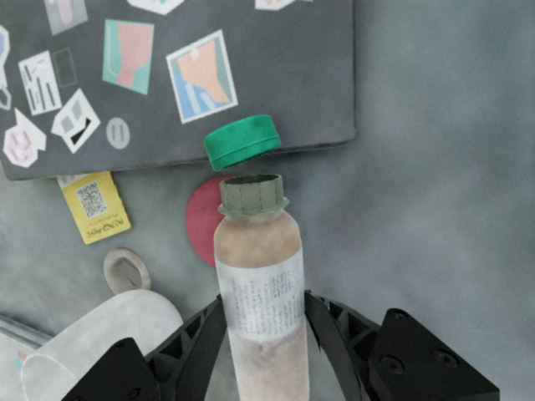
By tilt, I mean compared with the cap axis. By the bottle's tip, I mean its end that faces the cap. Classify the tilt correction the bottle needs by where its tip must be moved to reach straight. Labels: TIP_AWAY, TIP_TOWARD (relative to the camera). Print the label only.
TIP_AWAY
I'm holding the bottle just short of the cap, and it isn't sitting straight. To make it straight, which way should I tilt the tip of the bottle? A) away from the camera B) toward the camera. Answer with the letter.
A
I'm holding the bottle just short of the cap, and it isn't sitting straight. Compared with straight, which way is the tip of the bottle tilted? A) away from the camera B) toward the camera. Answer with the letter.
B
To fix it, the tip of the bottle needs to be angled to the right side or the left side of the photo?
It needs to be angled to the left side.
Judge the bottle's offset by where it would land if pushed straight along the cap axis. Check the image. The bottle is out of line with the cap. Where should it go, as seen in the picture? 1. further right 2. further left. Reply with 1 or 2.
1
